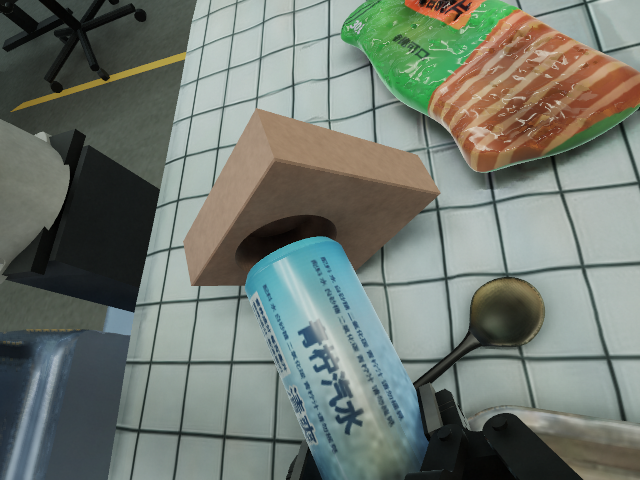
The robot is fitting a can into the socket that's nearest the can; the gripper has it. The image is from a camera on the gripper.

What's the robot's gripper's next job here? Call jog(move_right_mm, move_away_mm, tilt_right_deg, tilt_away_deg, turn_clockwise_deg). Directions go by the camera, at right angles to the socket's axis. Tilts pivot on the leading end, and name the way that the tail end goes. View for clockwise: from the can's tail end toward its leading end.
jog(0.6, 0.3, -6, -10, 0)
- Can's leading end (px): (290, 260)
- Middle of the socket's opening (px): (287, 247)
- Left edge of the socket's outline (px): (236, 264)
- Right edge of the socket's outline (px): (336, 231)
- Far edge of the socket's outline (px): (294, 269)
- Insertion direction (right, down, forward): [-0.31, -0.82, 0.49]
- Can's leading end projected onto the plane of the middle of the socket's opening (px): (286, 247)
